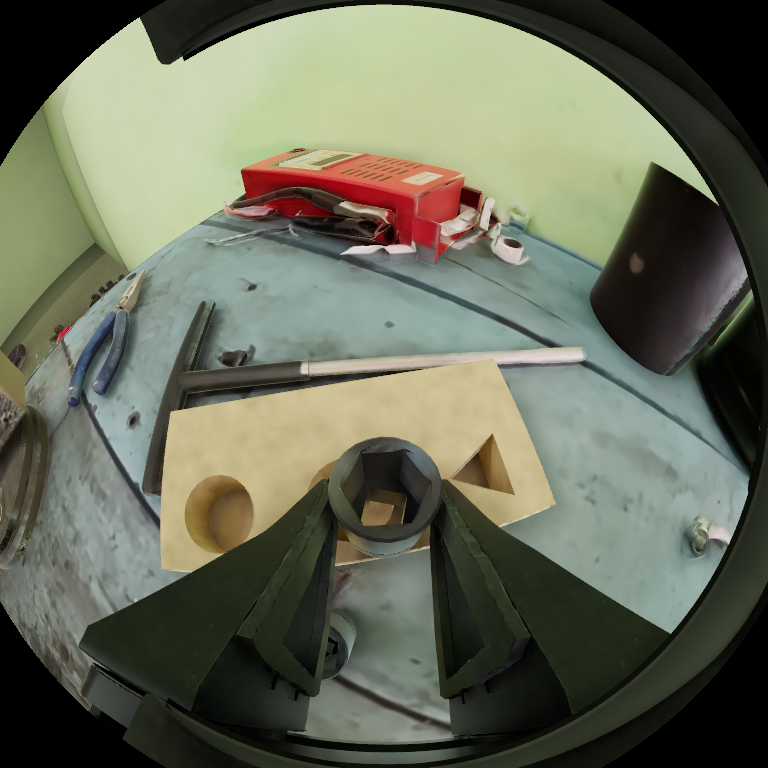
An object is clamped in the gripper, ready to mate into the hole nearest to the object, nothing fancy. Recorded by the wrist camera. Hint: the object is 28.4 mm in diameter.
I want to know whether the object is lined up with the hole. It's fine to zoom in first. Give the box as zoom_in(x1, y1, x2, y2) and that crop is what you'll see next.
zoom_in(250, 420, 490, 660)
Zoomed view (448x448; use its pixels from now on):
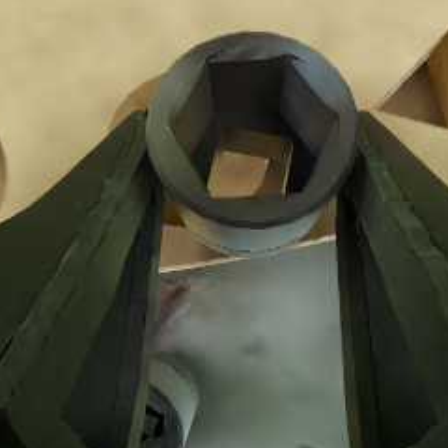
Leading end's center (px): (249, 187)
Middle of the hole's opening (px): (186, 146)
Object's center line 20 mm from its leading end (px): (251, 159)
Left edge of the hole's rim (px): (105, 142)
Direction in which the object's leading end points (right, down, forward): [-0.01, 0.63, 0.78]
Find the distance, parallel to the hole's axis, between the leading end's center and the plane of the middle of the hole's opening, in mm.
Unclear when looking along the axis: about 0 to 12 mm. A side view would help.
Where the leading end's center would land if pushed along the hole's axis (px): (249, 190)
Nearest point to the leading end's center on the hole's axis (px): (184, 141)
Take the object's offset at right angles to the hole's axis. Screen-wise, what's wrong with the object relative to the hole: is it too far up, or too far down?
It's too far down on the screen.
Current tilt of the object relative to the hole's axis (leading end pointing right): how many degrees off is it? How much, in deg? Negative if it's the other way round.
0
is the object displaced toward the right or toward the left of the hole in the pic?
toward the right
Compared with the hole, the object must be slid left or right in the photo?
Left
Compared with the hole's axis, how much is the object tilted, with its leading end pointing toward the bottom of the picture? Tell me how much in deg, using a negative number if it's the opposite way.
+5
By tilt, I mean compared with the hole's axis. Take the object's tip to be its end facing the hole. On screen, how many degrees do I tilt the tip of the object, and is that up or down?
5°, up
